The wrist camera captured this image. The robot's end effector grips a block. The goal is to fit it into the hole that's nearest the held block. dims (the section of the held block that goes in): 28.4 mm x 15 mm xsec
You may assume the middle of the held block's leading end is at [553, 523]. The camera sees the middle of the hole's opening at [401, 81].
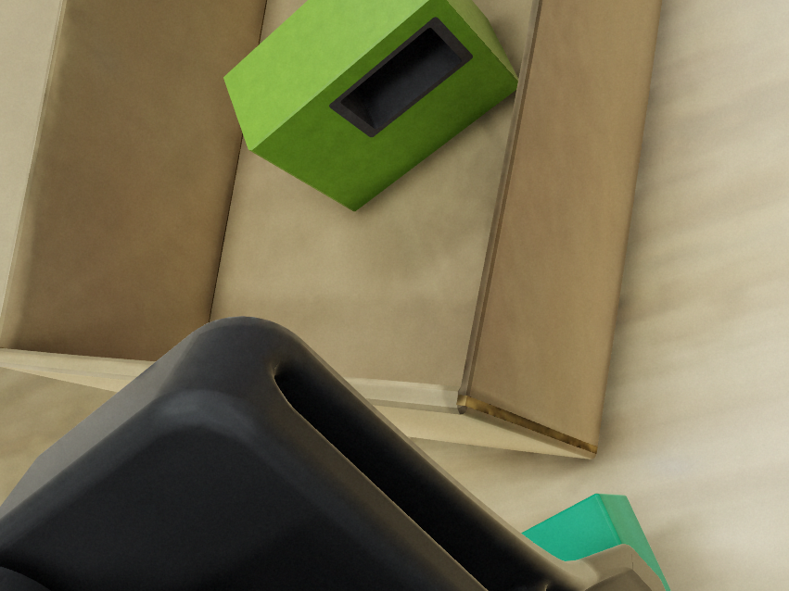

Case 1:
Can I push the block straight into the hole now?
No. Twist the block 4 degrees clockwise, as seen from its back end. Move the block 8.3 mm to the right and 3.3 mm further from the camera. Then push it straight in.
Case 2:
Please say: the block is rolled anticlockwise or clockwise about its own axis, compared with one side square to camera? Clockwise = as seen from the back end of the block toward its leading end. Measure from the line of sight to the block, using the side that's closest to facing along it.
Anticlockwise
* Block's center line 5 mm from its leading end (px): [563, 546]
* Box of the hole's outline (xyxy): [339, 26, 462, 129]
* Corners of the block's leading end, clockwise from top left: [480, 553], [596, 491], [626, 493], [515, 551]
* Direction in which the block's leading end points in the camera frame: [-0.36, -0.87, 0.33]
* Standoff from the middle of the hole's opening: 120.3 mm
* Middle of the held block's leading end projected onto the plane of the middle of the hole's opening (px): [367, 86]
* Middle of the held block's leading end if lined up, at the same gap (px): [592, 510]
